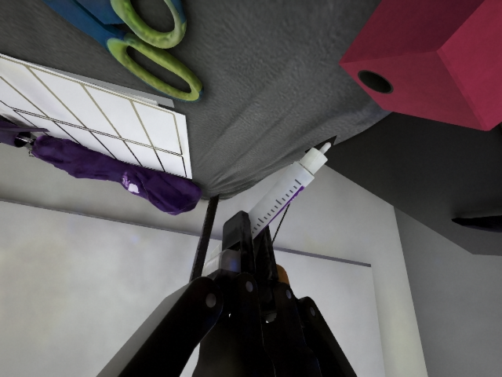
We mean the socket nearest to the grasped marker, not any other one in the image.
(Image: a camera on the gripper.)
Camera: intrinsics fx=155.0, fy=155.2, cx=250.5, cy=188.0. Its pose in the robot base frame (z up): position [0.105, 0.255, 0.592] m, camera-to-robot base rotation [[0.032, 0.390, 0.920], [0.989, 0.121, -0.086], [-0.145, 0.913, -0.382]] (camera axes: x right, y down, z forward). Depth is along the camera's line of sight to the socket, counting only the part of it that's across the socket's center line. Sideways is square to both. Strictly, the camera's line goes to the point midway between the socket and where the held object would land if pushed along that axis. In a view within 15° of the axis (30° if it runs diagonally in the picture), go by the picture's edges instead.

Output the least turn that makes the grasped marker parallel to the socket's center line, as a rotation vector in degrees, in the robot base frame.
[-1, 10, 9]

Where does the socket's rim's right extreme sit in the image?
x=389, y=91

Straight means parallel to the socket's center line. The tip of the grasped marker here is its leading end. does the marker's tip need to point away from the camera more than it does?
no

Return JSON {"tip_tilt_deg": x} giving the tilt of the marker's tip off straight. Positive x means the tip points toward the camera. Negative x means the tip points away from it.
{"tip_tilt_deg": -14}

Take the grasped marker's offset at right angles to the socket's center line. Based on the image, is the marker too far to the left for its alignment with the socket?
No

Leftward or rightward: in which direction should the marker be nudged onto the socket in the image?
Leftward

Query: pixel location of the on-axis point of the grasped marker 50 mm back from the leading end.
x=270, y=205

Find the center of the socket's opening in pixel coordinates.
x=374, y=82

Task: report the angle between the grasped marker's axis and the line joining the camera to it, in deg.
76°

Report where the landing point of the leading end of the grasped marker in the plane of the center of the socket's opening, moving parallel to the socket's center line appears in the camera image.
x=379, y=85

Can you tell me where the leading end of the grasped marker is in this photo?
x=329, y=143

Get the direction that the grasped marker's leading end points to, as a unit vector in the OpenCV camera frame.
[0.64, -0.73, -0.25]

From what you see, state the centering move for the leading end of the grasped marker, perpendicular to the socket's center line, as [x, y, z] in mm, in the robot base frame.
[-0.1, -2.1, -1.6]

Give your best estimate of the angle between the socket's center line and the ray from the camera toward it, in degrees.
72°

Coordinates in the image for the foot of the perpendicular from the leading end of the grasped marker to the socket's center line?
x=326, y=140
